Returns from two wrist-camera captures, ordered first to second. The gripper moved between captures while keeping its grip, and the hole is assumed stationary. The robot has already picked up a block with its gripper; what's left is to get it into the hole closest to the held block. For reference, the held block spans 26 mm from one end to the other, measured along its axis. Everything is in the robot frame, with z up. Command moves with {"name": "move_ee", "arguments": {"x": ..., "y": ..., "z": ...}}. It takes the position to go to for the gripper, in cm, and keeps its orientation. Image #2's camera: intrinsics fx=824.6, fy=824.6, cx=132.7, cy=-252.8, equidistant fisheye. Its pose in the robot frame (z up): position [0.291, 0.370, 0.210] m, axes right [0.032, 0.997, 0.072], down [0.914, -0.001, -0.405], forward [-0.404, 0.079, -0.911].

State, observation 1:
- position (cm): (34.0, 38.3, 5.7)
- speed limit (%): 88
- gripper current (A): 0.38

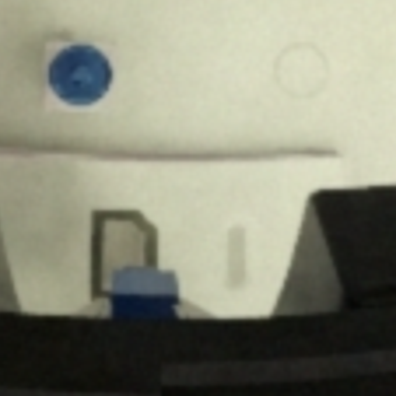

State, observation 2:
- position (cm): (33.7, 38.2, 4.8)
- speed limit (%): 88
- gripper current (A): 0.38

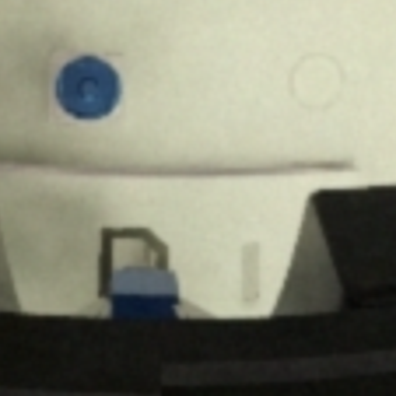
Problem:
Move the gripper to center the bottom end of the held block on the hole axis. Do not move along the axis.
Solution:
{"name": "move_ee", "arguments": {"x": 33.5, "y": 38.2, "z": 4.8}}
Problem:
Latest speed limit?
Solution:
88%
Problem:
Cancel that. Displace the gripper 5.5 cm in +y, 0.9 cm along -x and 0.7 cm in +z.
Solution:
{"name": "move_ee", "arguments": {"x": 32.8, "y": 43.7, "z": 5.5}}
